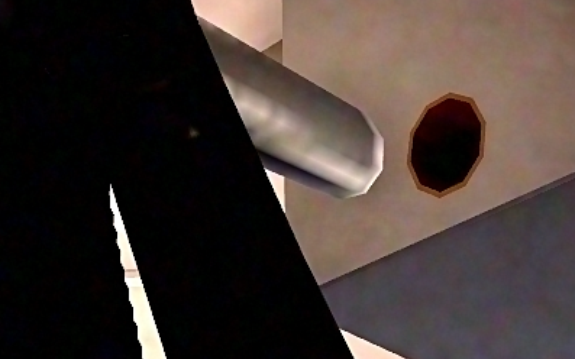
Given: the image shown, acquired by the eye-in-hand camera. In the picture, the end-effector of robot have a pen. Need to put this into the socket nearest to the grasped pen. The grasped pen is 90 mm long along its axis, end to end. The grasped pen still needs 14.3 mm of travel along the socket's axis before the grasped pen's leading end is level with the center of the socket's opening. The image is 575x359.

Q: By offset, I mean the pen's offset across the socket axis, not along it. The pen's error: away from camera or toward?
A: Toward the camera.

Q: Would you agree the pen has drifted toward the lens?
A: Yes

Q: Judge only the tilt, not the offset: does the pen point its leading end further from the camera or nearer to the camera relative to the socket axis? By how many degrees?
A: further, 25.1°
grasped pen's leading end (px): (342, 151)
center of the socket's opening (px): (444, 143)
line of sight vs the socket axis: 50.3°
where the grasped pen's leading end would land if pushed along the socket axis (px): (445, 203)
